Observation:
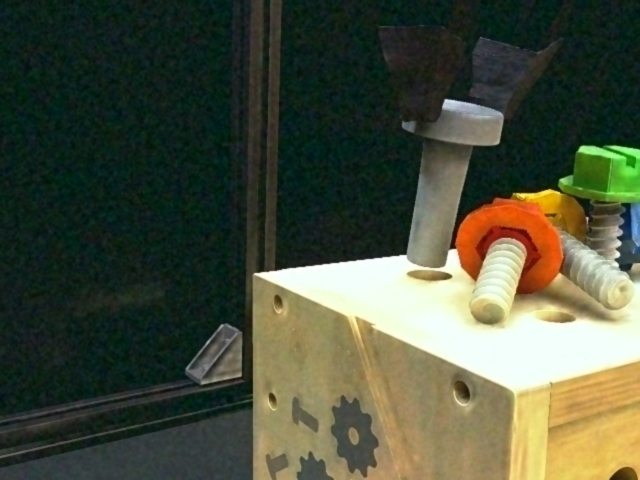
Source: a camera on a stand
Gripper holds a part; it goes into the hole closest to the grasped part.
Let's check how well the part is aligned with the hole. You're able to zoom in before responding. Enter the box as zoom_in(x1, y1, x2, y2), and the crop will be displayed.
zoom_in(280, 90, 520, 330)
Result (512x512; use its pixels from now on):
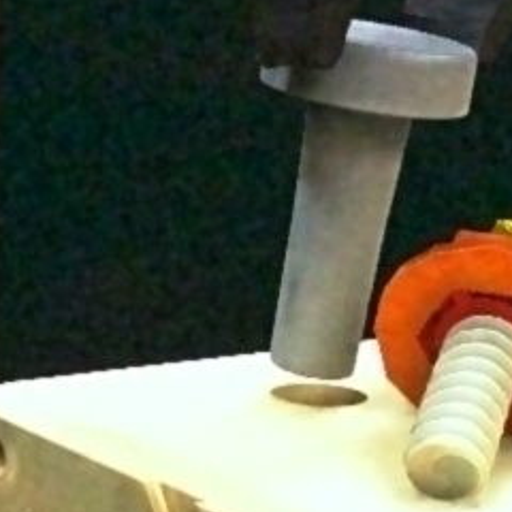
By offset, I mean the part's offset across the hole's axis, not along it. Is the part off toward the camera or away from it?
toward
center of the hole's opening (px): (319, 394)
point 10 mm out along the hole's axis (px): (323, 336)
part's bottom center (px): (311, 365)
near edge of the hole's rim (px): (318, 406)
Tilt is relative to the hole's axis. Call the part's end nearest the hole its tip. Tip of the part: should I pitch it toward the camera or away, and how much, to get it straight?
Toward, 5°
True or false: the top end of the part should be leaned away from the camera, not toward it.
True
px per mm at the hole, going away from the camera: 1.4
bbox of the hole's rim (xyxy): [271, 382, 367, 406]
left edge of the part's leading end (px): (268, 358)
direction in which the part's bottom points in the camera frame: [-0.14, 0.95, 0.29]
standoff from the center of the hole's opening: 6.1 mm
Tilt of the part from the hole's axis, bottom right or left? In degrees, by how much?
left, 7°
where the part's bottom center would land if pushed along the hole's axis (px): (308, 401)
